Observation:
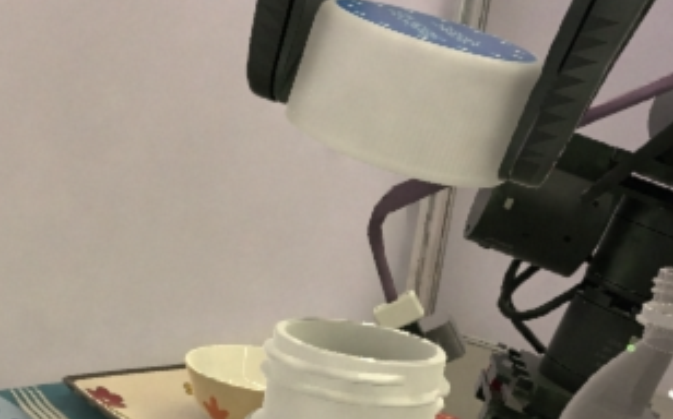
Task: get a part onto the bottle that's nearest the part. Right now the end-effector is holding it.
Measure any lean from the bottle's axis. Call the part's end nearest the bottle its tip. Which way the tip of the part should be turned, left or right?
It should be turned to the right.
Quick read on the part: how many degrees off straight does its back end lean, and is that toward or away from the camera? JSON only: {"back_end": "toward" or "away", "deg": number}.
{"back_end": "toward", "deg": 11.9}
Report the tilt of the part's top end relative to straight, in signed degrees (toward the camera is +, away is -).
+11.9°
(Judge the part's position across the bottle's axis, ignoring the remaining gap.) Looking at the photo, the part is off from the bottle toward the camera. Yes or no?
Yes
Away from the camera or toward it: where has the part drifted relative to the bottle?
Toward it
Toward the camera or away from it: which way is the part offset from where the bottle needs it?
Toward
